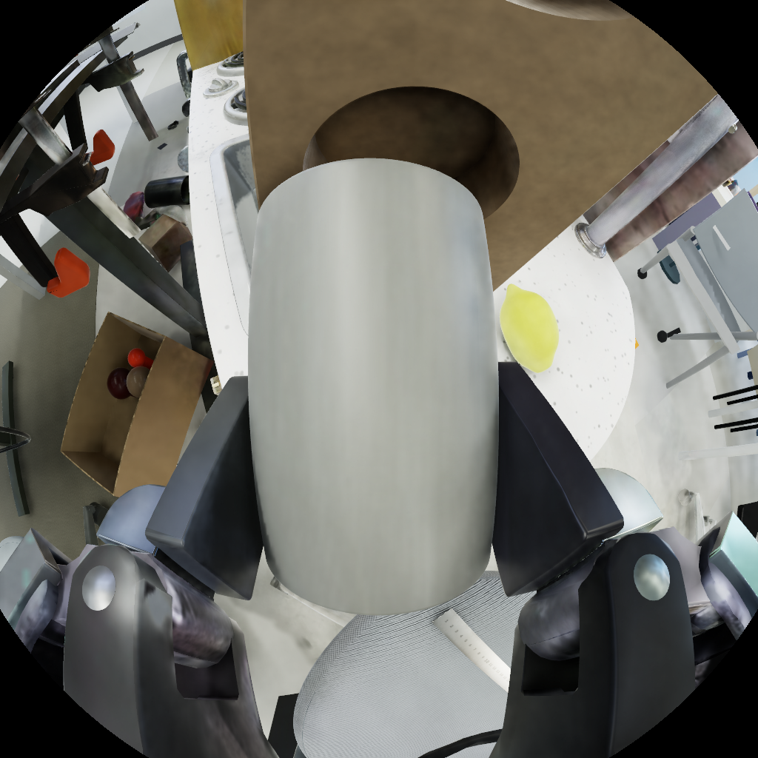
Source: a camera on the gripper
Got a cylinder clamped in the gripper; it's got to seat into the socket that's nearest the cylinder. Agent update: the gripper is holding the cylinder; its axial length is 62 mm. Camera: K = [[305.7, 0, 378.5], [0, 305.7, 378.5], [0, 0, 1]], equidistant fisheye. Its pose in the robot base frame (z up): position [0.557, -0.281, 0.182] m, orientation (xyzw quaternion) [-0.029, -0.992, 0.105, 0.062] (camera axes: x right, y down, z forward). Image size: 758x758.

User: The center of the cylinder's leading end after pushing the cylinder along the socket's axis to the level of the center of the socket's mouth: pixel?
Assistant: (369, 190)

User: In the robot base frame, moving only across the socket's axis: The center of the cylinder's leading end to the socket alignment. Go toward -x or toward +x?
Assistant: -x

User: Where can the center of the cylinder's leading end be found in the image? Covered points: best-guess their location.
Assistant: (369, 225)

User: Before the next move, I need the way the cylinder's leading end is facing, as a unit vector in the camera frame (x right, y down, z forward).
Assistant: [-0.03, -1.00, 0.02]

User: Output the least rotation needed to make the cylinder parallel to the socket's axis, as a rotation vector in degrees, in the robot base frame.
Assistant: [11, -1, -2]

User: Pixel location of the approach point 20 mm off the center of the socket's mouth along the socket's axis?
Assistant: (421, 253)

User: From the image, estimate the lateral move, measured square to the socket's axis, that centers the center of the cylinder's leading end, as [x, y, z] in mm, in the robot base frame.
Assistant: [-8.4, 0.4, 4.6]

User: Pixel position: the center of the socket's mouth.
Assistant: (412, 179)

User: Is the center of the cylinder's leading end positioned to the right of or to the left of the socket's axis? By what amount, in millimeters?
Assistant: left, 9.2 mm

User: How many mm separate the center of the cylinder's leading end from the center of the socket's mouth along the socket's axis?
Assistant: 10.3 mm

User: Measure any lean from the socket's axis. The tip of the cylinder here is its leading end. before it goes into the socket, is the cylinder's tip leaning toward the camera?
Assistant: yes

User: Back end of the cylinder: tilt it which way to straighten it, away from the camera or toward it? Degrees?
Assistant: Toward the camera, 11°

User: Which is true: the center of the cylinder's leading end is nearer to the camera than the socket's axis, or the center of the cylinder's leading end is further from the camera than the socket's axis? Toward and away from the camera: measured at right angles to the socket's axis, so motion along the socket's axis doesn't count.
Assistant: further

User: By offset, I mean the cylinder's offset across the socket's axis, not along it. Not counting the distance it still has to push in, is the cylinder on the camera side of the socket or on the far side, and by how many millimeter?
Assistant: On the far side, 2.9 mm.

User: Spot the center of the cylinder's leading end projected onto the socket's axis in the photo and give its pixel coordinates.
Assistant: (417, 213)

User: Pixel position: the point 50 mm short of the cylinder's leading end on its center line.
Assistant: (375, 489)

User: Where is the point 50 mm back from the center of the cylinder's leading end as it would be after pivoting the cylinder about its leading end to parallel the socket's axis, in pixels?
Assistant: (372, 504)
